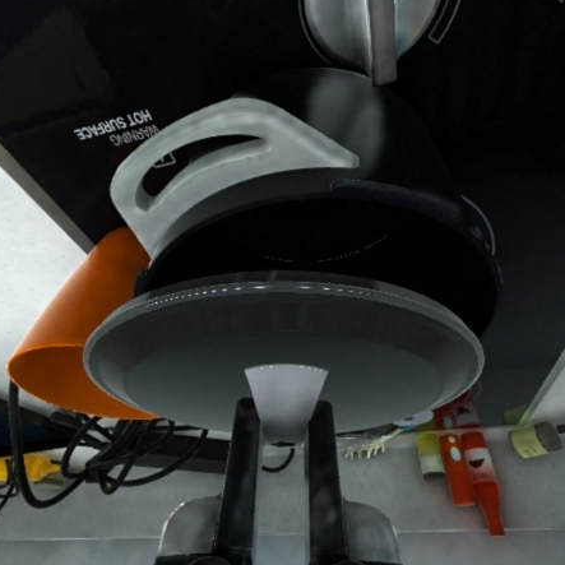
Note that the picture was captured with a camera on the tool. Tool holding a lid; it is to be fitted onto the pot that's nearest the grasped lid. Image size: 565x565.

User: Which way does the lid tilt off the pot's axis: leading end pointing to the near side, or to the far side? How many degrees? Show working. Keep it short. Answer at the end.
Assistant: Leading end at x=284, y=374
20 mm back along its center line: x=284, y=441
If it were straight, that would be at x=283, y=439
The difference has a component of 1.9 px to the far side
At about 1.09 px/mm, that's 1.9 / 1.09 = 1.7 mm
Its back end leans asin(1.7 / 20) = 5° that way, so its leading end points to the near side
Answer: 5 degrees to the near side
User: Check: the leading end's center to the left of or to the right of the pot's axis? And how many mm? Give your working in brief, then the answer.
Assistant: Leading end at x=284, y=374, pot at x=316, y=332
Gap along the axis ≈ 15.0 mm
Pushed straight on, it lands at x=285, y=334
Its miss has a component of 31.7 px left
Scale that way ≈ 2.97 px/mm
Offset = 31.7 / 2.97 = 10.7 mm
Answer: 10.7 mm left
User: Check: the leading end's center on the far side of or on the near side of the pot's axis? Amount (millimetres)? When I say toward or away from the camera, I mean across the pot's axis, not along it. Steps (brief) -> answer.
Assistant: Leading end at x=284, y=374, pot at x=316, y=332
Gap along the axis ≈ 15.0 mm
Pushed straight on, it lands at x=285, y=334
Its miss has a component of 0.7 px to the far side
Scale that way ≈ 1.58 px/mm
Offset = 0.7 / 1.58 = 0.4 mm
Answer: 0.4 mm to the far side
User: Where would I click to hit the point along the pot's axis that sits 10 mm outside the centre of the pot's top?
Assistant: x=318, y=359
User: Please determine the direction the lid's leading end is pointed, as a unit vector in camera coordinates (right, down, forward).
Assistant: [0.00, -0.85, 0.53]
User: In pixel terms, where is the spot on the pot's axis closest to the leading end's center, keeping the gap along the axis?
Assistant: x=318, y=373
